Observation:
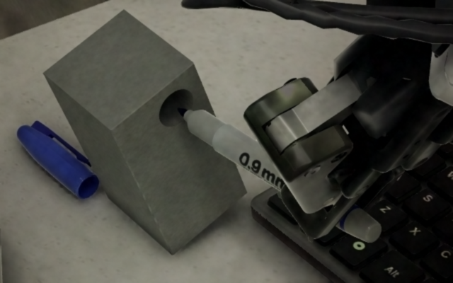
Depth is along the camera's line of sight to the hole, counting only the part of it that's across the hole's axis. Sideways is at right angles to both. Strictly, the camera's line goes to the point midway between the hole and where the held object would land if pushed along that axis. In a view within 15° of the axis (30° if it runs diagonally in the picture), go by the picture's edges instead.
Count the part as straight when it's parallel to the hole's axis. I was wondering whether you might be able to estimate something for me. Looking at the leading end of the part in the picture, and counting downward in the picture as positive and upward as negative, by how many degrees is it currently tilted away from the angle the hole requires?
+4°

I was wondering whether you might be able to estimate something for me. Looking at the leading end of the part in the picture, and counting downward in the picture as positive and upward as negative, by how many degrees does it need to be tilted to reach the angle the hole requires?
-4°

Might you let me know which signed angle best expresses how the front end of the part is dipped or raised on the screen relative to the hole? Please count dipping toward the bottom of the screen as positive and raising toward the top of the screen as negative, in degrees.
+4°

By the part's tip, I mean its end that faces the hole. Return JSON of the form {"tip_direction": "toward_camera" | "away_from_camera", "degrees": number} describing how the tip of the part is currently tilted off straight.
{"tip_direction": "away_from_camera", "degrees": 5}
